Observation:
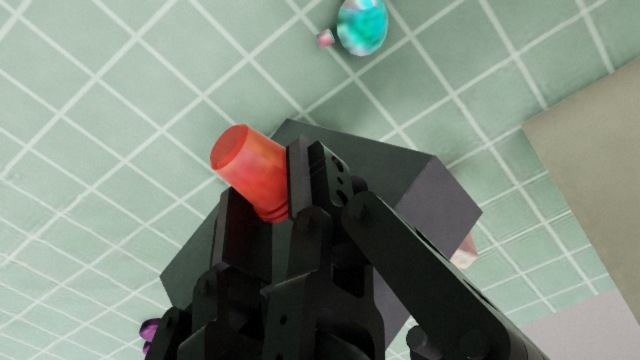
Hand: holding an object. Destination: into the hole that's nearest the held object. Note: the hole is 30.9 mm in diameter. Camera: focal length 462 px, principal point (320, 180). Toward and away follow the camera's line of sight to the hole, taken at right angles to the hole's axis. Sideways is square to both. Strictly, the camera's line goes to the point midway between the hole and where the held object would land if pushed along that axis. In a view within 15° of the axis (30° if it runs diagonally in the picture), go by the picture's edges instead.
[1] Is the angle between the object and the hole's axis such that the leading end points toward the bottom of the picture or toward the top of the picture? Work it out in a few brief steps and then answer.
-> Leading end at (286, 188)
30 mm back along its center line: (228, 146)
If it were straight, that would be at (230, 140)
The difference has a component of 5.2 px toward the bottom of the picture
At about 2.83 px/mm, that's 5.2 / 2.83 = 1.8 mm
Its back end leans asin(1.8 / 30) = 3° that way, so its leading end points toward the top of the picture
Answer: up

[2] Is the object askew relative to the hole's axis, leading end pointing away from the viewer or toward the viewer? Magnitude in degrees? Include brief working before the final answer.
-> If it were straight, the object would be seen about 62° from end-on
It's seen about 58° from end-on
Its back end leans 62 - 58 = 4° toward the viewer, so its leading end points away from the viewer
Answer: 4° away
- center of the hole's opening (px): (337, 205)
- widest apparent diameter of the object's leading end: 77 px
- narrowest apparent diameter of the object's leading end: 41 px
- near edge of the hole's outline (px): (355, 219)
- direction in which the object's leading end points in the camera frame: [0.64, 0.51, 0.57]
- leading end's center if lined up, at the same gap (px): (299, 170)
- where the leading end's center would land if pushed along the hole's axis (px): (327, 223)
